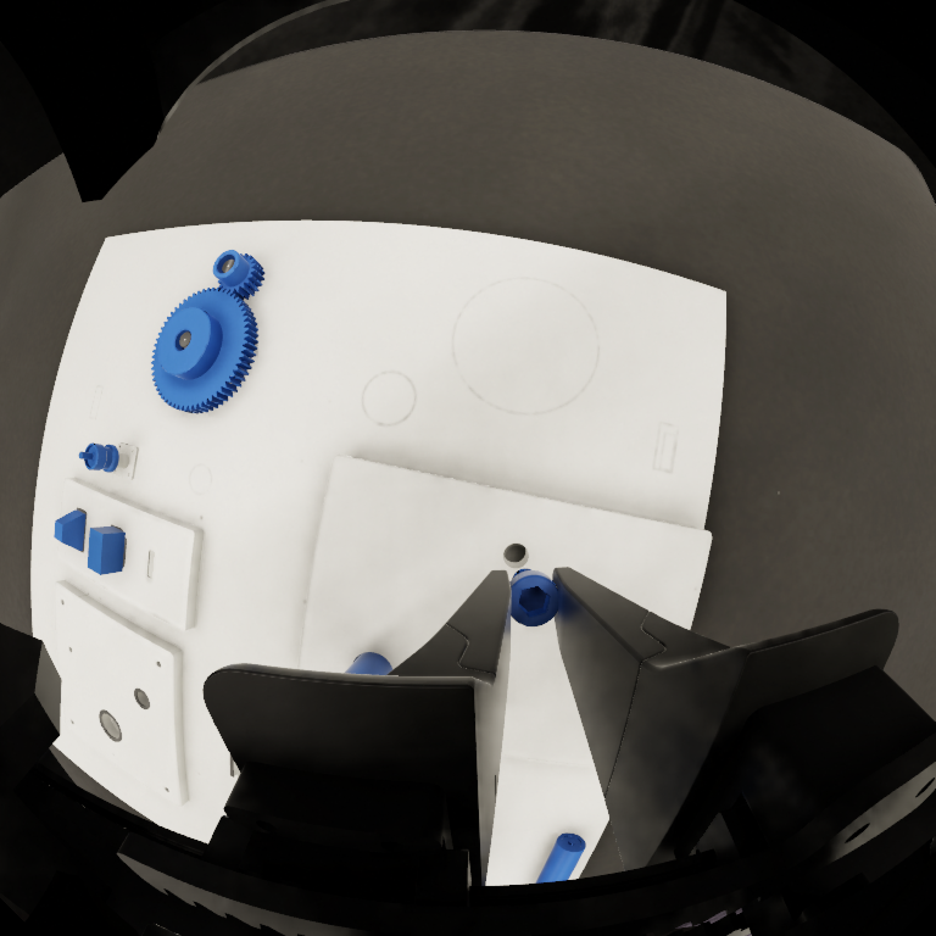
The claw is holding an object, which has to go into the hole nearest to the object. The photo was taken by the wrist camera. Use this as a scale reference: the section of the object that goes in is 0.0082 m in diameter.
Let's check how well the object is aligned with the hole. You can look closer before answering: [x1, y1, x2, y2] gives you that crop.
[460, 510, 590, 640]
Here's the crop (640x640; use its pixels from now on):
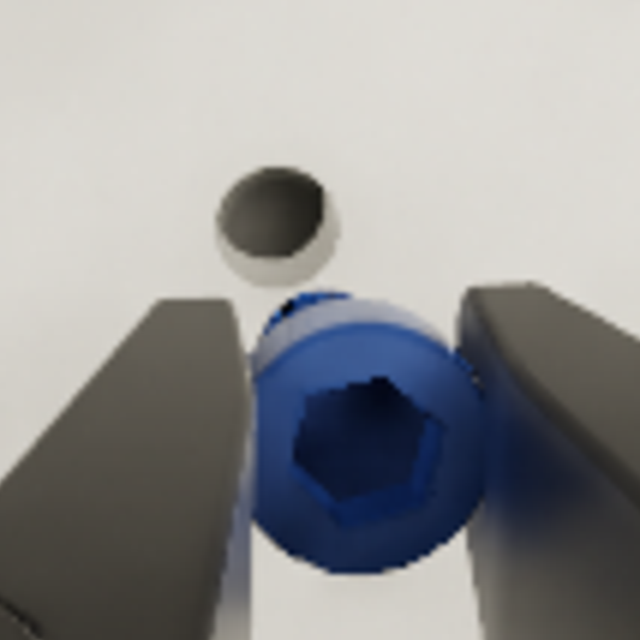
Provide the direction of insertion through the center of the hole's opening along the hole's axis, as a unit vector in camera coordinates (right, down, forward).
[0.07, 0.07, 1.00]
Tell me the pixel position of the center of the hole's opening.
[277, 227]
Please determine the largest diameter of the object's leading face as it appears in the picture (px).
134 px
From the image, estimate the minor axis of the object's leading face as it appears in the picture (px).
129 px
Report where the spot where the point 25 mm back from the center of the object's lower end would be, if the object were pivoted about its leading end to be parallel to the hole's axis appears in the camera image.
[351, 447]
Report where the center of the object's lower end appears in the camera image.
[321, 353]
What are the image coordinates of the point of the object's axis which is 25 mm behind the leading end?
[357, 435]
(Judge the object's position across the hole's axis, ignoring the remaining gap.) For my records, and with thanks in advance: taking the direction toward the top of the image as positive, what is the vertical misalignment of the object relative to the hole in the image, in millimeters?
-4 mm
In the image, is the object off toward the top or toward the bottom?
Bottom
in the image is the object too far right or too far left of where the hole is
too far right
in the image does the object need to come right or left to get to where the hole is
left
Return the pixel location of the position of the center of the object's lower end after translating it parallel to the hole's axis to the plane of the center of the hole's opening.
[298, 282]
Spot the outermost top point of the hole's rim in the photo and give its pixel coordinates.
[277, 167]
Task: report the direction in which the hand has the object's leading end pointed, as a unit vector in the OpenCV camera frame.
[0.06, 0.09, 0.99]
